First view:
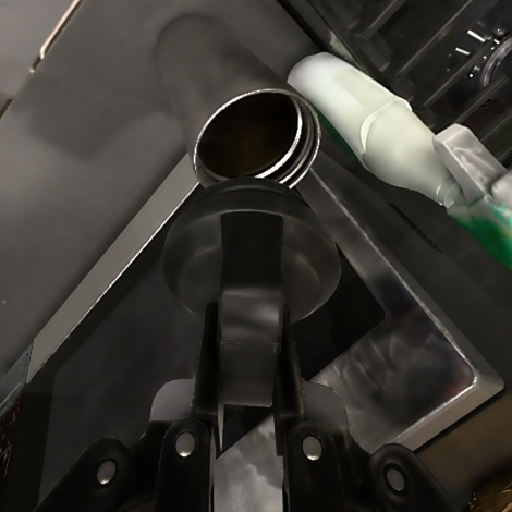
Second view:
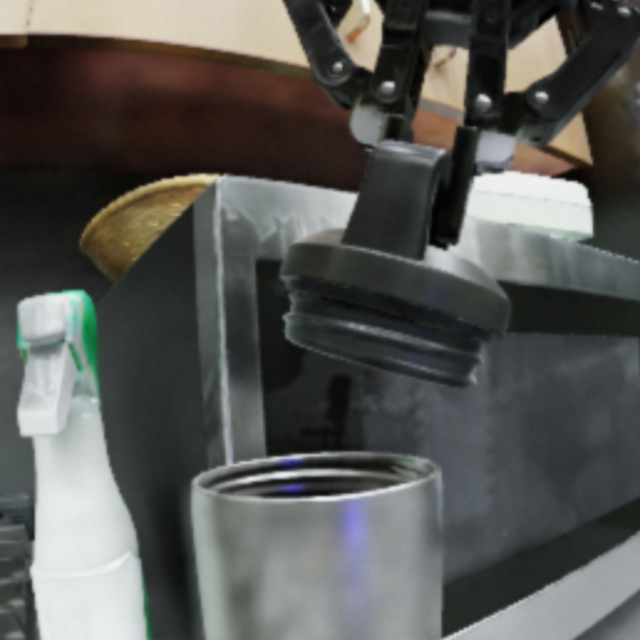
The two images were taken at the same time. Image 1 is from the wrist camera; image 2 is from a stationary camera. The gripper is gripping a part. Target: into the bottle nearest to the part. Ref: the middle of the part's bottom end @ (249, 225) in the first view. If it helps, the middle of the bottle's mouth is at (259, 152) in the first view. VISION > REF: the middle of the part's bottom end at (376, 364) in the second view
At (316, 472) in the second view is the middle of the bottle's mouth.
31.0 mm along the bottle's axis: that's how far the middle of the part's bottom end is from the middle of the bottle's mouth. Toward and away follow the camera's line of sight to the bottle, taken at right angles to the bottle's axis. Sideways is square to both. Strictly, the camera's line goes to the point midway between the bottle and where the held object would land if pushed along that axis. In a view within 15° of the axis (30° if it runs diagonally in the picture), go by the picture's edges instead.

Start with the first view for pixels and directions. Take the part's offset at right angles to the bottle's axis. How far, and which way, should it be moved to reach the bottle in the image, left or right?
23.3 mm right

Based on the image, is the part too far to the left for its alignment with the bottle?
Yes

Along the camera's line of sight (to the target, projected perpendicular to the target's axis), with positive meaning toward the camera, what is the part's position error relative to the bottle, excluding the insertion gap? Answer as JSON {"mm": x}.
{"mm": -12.5}

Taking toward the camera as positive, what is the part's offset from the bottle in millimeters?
-12.5 mm

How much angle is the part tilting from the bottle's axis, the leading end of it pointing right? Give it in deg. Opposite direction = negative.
18

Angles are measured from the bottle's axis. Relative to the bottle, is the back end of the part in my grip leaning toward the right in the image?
No
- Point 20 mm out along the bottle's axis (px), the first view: (273, 172)
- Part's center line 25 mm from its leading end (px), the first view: (248, 267)
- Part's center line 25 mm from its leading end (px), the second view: (396, 290)
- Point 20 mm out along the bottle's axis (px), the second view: (312, 405)
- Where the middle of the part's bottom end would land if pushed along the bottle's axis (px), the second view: (381, 459)
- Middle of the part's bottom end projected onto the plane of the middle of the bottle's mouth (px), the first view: (231, 187)

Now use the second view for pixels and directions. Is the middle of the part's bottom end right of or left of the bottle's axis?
Right
